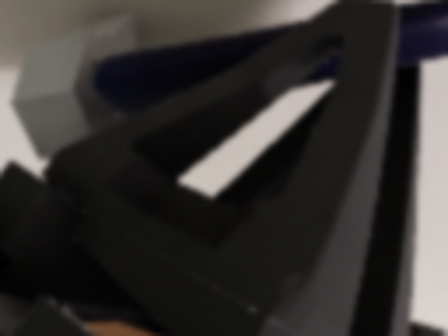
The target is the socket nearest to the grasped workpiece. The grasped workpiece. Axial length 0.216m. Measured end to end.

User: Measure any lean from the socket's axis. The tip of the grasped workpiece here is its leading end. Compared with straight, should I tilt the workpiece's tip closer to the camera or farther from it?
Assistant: Closer to the camera.
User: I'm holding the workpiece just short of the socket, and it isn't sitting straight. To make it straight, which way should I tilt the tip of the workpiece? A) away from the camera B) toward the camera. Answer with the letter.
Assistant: B
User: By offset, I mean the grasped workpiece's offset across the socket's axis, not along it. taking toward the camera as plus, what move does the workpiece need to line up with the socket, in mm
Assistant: -7 mm
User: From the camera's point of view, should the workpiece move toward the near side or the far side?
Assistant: Toward the far side.
